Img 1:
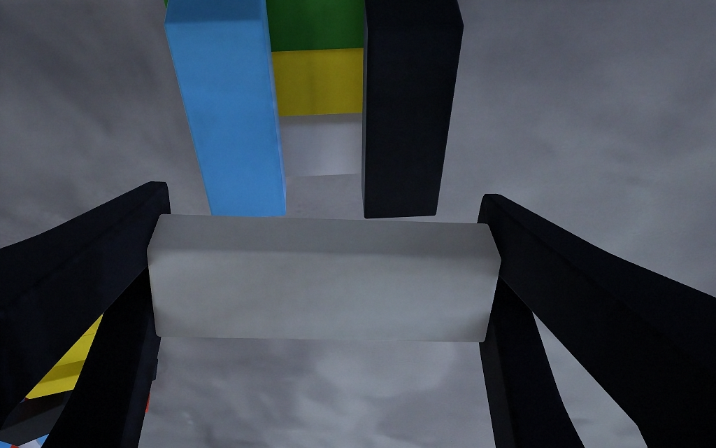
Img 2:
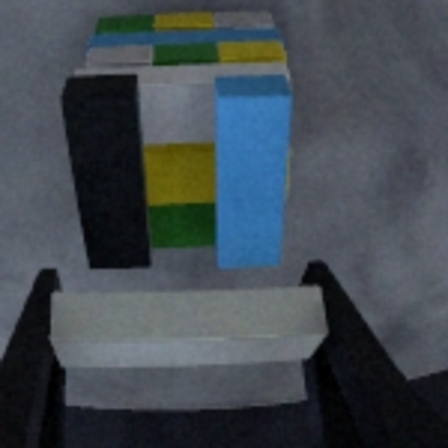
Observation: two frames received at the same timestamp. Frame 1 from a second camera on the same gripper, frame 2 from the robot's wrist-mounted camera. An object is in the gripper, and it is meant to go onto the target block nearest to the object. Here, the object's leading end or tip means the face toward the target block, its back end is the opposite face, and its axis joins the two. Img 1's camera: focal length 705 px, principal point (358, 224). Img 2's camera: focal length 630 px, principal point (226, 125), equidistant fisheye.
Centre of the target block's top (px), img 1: (319, 84)
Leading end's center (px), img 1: (324, 260)
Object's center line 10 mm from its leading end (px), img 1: (325, 298)
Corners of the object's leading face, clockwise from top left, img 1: (159, 212), (488, 222), (473, 303), (167, 297)
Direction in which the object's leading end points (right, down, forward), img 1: [-0.05, -0.53, 0.85]
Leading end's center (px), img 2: (186, 305)
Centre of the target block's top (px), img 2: (180, 179)
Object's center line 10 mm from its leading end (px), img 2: (189, 353)
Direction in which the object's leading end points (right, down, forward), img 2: [-0.08, -0.78, 0.62]
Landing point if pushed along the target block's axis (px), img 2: (181, 178)
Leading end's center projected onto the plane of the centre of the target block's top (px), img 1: (317, 86)

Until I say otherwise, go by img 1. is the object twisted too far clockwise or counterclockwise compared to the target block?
clockwise

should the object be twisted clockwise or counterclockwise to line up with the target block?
counterclockwise

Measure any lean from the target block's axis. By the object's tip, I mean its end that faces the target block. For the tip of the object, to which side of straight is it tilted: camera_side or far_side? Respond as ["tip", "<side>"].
["tip", "far_side"]

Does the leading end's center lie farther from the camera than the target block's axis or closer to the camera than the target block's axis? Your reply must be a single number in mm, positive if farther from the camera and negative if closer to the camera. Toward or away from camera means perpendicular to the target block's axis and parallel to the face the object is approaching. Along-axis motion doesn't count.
0

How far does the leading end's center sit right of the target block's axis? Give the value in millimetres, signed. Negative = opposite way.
0

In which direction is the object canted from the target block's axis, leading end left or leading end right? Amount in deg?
Right, 1°
